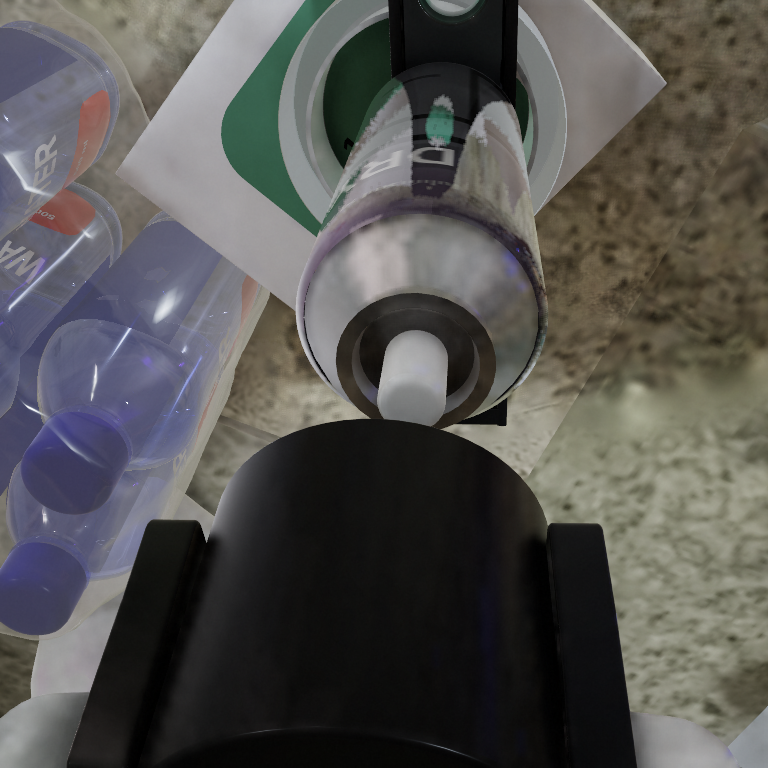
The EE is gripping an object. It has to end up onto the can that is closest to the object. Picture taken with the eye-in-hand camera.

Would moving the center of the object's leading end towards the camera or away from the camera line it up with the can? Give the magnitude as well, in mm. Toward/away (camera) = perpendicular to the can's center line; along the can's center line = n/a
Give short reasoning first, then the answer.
Leading end at [381, 546], can at [410, 406]
Gap along the axis ≈ 25.7 mm
Pushed straight on, it lands at [394, 449]
Its miss has a component of 45.4 px away from the camera
Scale that way ≈ 4.68 px/mm
Offset = 45.4 / 4.68 = 9.7 mm
Answer: Towards, 9.7 mm
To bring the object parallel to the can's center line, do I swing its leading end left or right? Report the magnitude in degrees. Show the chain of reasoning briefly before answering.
Leading end at [381, 546]
30 mm back along its center line: [363, 722]
If it were straight, that would be at [359, 708]
The difference has a component of 5.6 px right
At about 7.89 px/mm, that's 5.6 / 7.89 = 0.7 mm
Its rear end leans asin(0.7 / 30) = 1° that way, so its leading end points left
Answer: Right, 1 deg
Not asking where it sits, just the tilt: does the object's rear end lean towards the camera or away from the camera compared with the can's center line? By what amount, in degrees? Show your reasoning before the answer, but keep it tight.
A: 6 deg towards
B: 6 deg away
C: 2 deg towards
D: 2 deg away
If it were straight, the object would be seen about 42° from end-on
It's seen about 48° from end-on
Its rear end leans 48 - 42 = 6° away from the camera, so its leading end points towards the camera
Answer: B
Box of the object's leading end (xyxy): [215, 418, 549, 650]
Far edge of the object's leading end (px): [368, 648]
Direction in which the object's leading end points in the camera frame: [0.07, -0.60, 0.80]
